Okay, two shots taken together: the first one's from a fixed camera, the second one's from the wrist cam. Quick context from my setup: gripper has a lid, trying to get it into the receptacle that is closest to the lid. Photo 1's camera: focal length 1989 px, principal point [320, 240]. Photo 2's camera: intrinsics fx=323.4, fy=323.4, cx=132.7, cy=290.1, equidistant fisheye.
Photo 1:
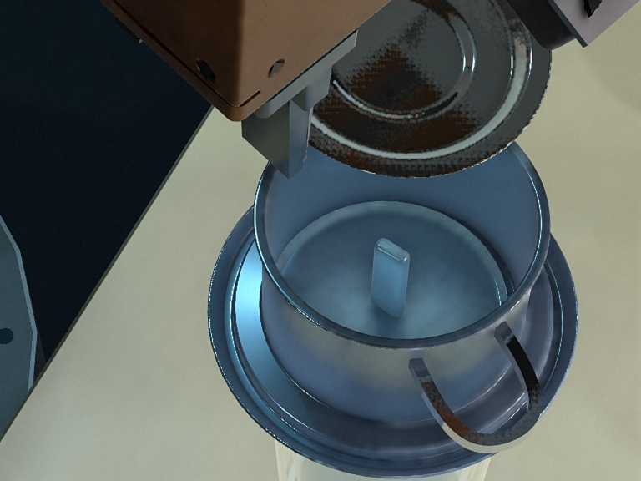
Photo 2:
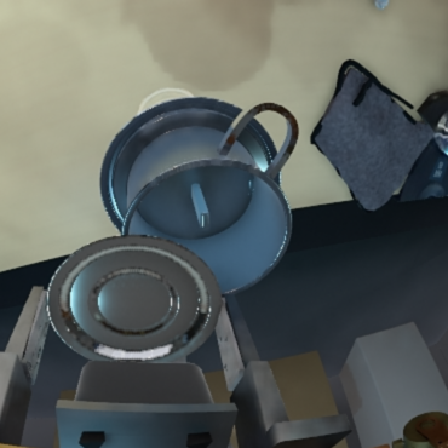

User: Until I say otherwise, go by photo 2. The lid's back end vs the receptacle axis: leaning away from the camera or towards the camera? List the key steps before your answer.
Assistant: If it were straight, the lid would be seen about 48° from end-on
It's seen about 40° from end-on
Its back end leans 48 - 40 = 8° towards the camera, so its leading end points away from the camera
Answer: Towards
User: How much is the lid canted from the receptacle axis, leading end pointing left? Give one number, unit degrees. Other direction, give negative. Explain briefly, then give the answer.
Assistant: Leading end at [134, 302]
10 mm back along its center line: [133, 318]
If it were straight, that would be at [133, 320]
The difference has a component of 0.5 px right
At about 2.41 px/mm, that's 0.5 / 2.41 = 0.2 mm
Its back end leans asin(0.2 / 10) = 1° that way, so its leading end points left
Answer: 1
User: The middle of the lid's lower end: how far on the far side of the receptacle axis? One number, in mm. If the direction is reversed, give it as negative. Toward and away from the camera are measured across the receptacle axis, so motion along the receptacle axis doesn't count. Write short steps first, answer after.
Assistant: Photo 2: leading end at [134, 302], receptacle at [209, 240]
Photo 1: leading end at [396, 55], receptacle at [402, 216]
Let g be the gap along the axis, d the offset away from photo 2's camera, and s the offset to the right in photo 2
s ≈ -34.1 mm
In photo 2 it looks 16.6 mm out along the axis: 0.62 g + 0.76 d + 0.16 s = 16.6
In photo 1 it looks -5.1 mm across the axis (right is positive): -0.89 d - 0.46 s = -5.1
Solving: g = 6.9 mm, d = 23.4 mm
Answer: 23.4
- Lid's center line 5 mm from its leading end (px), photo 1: [399, 45]
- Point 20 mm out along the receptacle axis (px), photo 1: [406, 170]
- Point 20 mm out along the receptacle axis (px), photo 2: [219, 275]
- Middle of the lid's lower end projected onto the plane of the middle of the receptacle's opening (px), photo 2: [134, 290]
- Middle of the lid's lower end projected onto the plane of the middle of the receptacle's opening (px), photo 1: [394, 72]
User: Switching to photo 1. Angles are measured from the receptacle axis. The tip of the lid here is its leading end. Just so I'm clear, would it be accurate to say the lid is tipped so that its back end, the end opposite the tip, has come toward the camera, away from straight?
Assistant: Yes
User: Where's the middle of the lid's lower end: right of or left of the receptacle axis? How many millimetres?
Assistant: 4.7 mm left
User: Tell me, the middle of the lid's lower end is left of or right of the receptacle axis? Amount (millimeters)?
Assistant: 4.7 mm left
